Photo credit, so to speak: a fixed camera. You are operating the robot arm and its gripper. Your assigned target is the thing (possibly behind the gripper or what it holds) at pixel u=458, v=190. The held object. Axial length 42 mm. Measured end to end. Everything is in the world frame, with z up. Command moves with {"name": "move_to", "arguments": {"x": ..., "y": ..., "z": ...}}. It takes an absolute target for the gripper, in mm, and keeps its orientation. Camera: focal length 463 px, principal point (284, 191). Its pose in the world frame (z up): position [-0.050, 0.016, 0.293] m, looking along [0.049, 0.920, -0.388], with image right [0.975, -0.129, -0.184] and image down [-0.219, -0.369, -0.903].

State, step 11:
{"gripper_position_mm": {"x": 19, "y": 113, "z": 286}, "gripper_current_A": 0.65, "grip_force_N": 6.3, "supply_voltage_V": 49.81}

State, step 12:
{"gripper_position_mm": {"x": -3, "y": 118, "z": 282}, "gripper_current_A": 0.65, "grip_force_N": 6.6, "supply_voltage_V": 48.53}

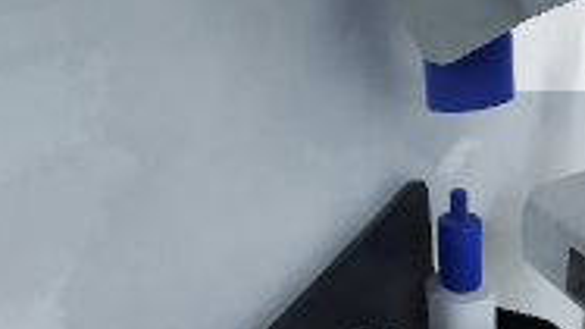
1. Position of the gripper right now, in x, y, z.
{"x": -3, "y": 118, "z": 282}
